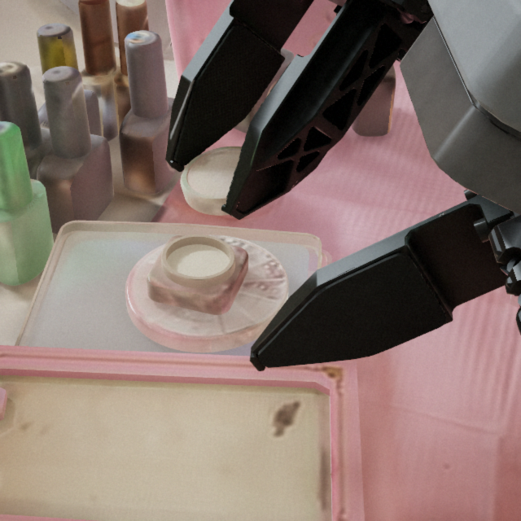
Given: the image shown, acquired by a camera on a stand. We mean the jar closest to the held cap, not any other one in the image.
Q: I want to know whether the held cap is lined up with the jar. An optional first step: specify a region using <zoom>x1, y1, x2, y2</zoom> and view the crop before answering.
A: <zoom>100, 100, 350, 350</zoom>
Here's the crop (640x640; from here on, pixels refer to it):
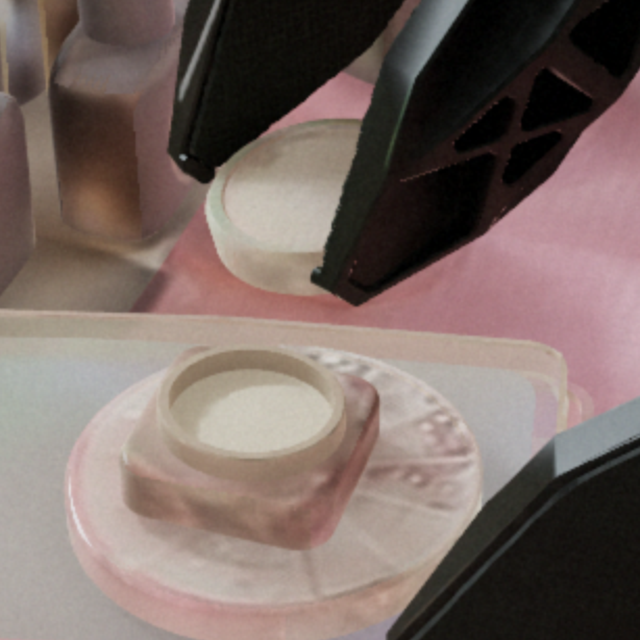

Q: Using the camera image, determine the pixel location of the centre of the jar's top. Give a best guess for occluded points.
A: (250, 399)

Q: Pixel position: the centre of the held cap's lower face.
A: (328, 222)

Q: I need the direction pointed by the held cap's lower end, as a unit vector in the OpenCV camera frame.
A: [0.17, 0.73, 0.66]

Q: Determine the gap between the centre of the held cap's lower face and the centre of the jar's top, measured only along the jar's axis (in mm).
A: 23.4

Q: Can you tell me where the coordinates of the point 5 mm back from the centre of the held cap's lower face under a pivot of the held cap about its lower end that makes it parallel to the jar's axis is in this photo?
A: (327, 190)

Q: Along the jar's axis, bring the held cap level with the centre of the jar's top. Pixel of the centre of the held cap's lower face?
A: (330, 362)

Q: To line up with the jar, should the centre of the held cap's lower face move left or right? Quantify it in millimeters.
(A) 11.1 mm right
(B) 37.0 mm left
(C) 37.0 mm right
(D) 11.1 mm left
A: D

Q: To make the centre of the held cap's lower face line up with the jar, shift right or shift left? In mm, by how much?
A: 11.1 mm left

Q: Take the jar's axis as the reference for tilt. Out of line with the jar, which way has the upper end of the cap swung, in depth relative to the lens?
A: Toward the lens

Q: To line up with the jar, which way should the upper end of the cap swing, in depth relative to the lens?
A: Away from the lens

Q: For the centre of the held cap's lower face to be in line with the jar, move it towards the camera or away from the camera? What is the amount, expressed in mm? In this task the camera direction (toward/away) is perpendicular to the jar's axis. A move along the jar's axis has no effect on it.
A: 7.8 mm towards

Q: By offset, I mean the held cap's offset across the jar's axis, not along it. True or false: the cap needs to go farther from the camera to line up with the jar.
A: False

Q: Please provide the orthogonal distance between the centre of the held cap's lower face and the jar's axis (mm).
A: 13.6
